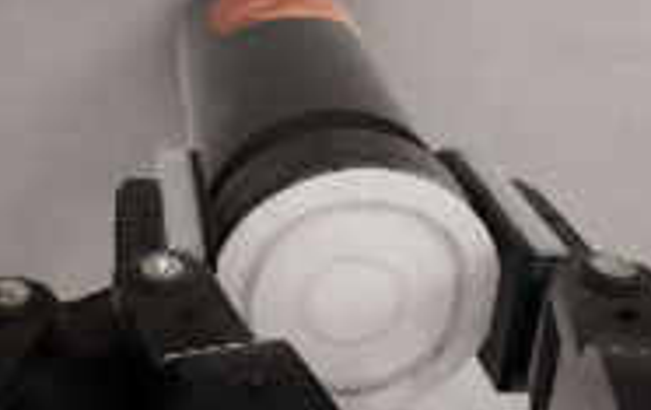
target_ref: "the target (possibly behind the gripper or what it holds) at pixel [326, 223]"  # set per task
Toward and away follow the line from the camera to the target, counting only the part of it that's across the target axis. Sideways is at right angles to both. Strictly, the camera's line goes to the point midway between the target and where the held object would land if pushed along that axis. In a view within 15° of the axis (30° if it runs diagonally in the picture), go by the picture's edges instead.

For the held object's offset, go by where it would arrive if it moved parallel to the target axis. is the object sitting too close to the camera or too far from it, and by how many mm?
too close to the camera, 3.6 mm

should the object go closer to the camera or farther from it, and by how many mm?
farther from the camera, 3.6 mm

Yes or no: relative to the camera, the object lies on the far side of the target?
No
